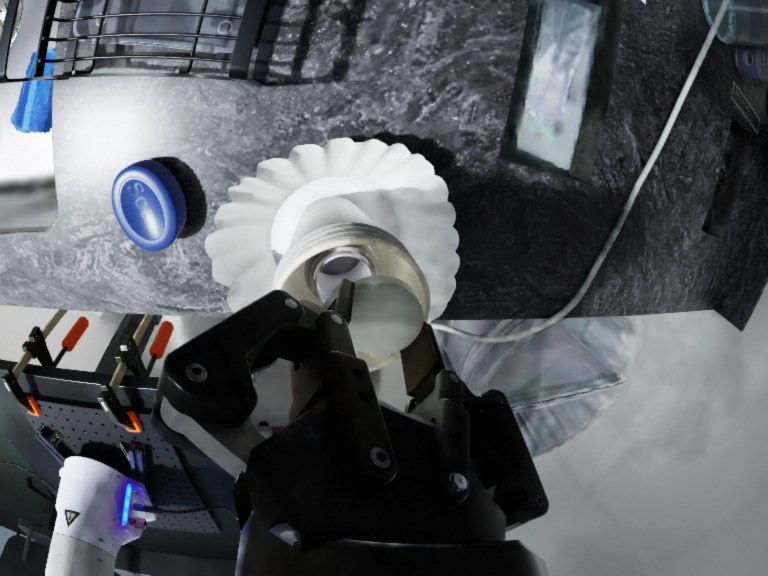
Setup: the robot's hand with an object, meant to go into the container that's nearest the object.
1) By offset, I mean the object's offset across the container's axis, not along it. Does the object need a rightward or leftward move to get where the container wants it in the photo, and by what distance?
Leftward, 13.4 mm
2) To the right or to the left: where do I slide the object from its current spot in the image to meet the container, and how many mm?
To the left, 13.4 mm
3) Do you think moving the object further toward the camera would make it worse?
Yes
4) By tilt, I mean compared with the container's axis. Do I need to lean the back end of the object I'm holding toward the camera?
No.
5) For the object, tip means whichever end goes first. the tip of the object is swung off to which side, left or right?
right
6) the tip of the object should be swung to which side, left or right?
left
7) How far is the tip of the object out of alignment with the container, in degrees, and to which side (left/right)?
12 degrees, right
